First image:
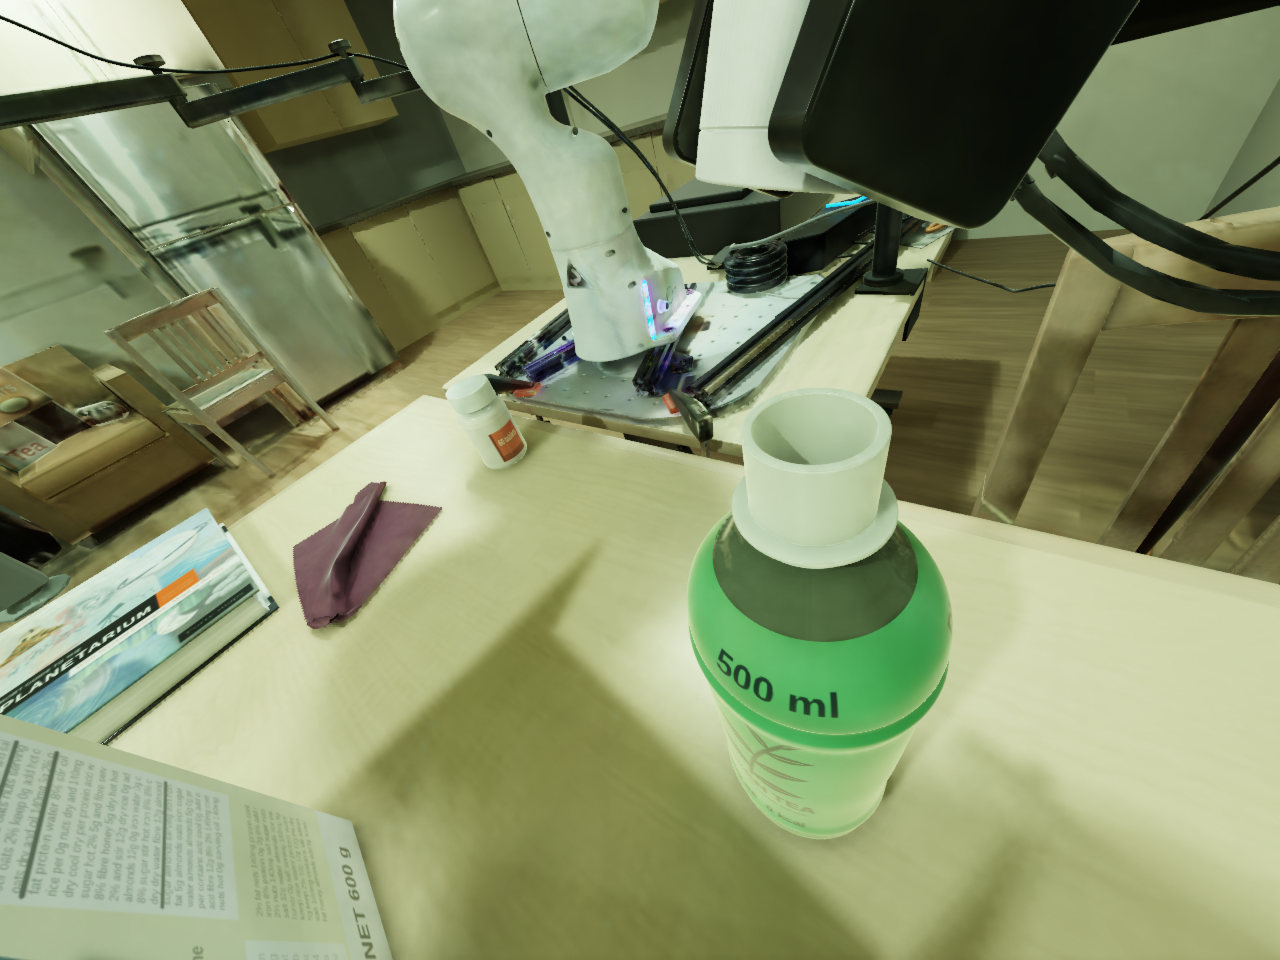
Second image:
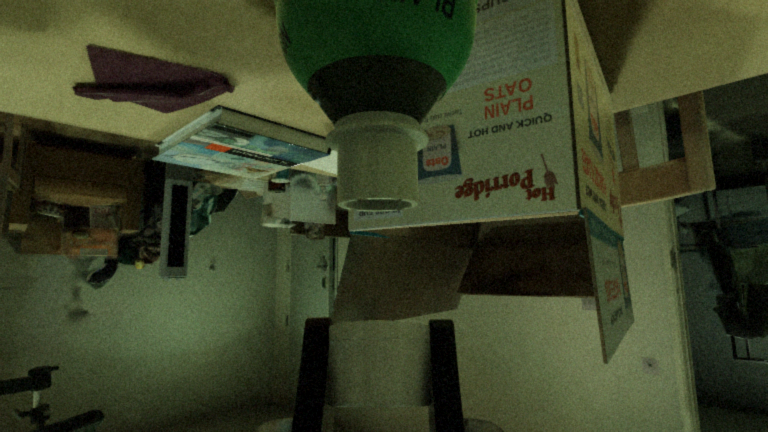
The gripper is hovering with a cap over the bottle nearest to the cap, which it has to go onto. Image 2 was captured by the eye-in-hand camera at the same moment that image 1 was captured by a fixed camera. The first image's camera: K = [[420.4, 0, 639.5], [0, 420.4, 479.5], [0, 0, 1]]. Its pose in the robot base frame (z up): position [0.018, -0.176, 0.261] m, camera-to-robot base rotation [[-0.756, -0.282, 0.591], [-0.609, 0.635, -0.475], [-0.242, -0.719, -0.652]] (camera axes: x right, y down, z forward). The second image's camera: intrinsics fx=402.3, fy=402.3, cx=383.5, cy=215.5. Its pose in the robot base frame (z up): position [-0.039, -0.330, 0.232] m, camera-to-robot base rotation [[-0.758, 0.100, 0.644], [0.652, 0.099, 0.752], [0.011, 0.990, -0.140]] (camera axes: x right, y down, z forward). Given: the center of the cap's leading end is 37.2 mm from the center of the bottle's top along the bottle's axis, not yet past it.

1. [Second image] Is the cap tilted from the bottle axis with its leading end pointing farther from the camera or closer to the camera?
Farther

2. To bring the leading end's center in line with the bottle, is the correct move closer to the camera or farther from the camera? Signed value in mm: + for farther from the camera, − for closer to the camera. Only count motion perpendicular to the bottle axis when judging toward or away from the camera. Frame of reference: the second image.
0.0

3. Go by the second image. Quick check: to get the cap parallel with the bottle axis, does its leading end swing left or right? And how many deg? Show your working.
Leading end at x=379, y=328
20 mm back along its center line: x=379, y=402
If it were straight, that would be at x=380, y=399
The difference has a component of 1.1 px left
At about 3.51 px/mm, that's 1.1 / 3.51 = 0.3 mm
Its tail end leans asin(0.3 / 20) = 1° that way, so its leading end points right
Final answer: Left, 1 degree

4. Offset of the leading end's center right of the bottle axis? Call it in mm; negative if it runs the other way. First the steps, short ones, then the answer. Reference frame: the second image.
Leading end at x=379, y=328, bottle at x=377, y=205
Gap along the axis ≈ 37.2 mm
Pushed straight on, it lands at x=378, y=205
Its miss has a component of 0.7 px right
Scale that way ≈ 3.21 px/mm
Offset = 0.7 / 3.21 = 0.2 mm
Final answer: 0.2

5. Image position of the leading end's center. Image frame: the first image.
x=820, y=183

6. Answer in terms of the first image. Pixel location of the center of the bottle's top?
x=812, y=425

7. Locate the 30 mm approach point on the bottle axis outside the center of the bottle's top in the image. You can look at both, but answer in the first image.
x=817, y=245

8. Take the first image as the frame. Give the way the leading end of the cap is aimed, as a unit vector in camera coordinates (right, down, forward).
[-0.02, 0.78, 0.63]

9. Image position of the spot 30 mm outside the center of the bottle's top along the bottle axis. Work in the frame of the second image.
x=378, y=303

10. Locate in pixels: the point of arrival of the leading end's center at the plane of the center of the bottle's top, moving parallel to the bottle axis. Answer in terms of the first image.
x=812, y=425
